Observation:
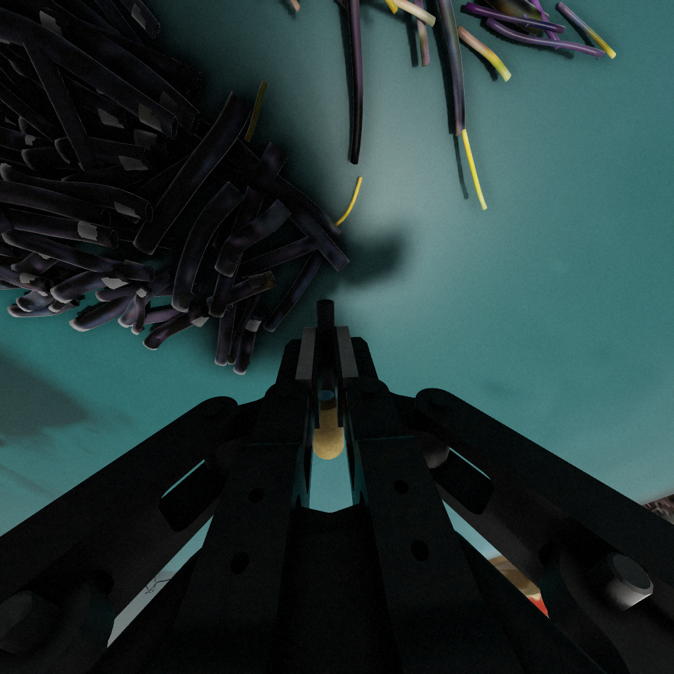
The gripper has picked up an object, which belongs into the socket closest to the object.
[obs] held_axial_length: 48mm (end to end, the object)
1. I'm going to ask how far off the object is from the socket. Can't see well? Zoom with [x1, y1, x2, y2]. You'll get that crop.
[270, 320, 370, 420]
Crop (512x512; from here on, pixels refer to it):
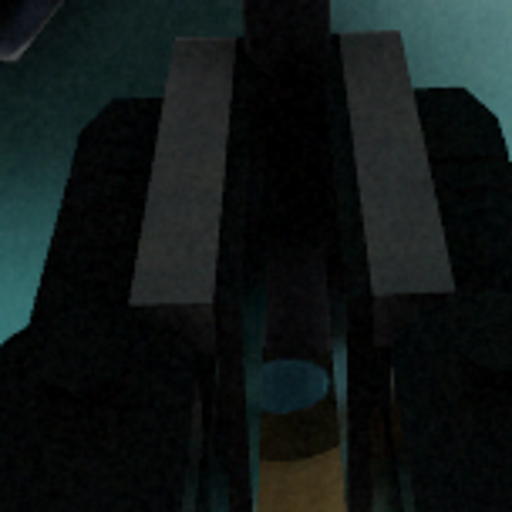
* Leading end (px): (298, 341)
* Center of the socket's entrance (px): (283, 385)
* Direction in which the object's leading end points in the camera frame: [0.00, 0.78, 0.62]
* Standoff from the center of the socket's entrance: 3.6 mm
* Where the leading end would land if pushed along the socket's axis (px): (299, 367)
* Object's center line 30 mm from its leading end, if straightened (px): (287, 87)
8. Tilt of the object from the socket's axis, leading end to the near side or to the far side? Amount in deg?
Far side, 3.2°
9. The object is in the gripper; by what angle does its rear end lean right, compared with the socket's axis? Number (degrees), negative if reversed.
0.3
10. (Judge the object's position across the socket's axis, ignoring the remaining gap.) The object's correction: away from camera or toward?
Toward the camera.
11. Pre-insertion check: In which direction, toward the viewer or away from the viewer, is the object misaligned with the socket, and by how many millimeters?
Away from the viewer, 2.1 mm
